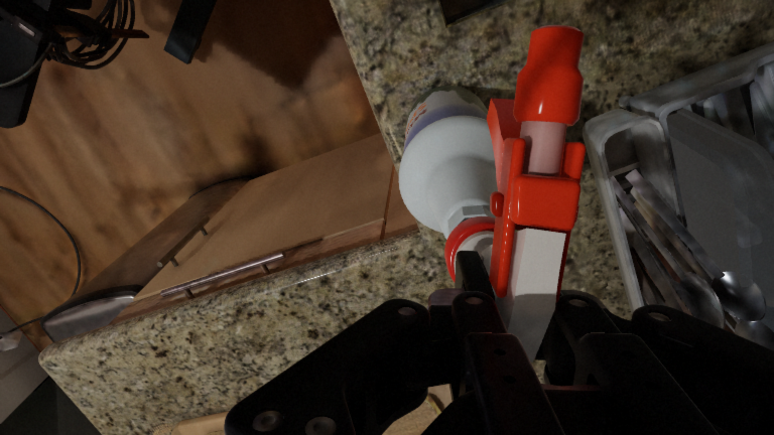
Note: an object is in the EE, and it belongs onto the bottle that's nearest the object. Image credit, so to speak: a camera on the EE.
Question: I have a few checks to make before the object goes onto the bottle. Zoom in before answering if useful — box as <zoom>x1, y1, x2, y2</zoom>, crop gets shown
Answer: <zoom>380, 95, 720, 435</zoom>
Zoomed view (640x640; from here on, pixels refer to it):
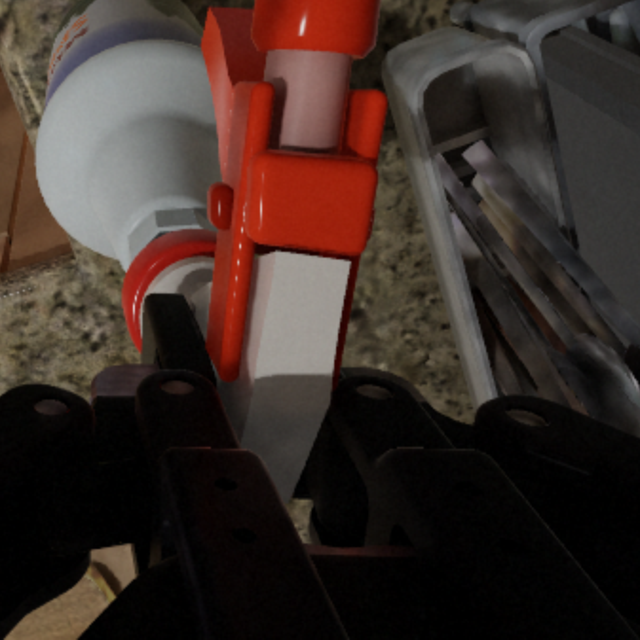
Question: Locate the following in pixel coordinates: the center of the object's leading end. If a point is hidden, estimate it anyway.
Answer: [191, 296]
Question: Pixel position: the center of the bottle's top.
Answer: [178, 268]
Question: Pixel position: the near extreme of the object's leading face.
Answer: [173, 231]
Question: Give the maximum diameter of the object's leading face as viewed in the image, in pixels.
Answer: 141 px
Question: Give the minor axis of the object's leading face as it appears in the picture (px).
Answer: 133 px
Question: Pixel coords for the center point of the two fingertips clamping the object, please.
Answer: [215, 340]
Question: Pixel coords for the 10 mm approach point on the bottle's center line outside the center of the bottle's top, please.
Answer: [183, 286]
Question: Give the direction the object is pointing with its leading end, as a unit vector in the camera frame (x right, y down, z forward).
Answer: [0.06, -0.18, 0.98]
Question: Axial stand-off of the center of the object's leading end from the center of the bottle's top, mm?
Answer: 30 mm
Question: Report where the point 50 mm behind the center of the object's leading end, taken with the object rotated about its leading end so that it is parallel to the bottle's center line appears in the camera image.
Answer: [226, 428]
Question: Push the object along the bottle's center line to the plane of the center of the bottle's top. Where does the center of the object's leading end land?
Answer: [177, 242]
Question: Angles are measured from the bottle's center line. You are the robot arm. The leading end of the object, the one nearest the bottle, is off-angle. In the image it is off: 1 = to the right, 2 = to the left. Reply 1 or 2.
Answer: 2
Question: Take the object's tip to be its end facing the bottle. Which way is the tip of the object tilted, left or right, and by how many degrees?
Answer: Left, 4 degrees
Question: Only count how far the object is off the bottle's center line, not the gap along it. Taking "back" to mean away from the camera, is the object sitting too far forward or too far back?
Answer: too far forward
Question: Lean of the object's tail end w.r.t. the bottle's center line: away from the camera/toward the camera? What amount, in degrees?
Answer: Toward, 14°
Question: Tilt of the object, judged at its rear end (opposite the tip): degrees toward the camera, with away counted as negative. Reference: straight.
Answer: 14°
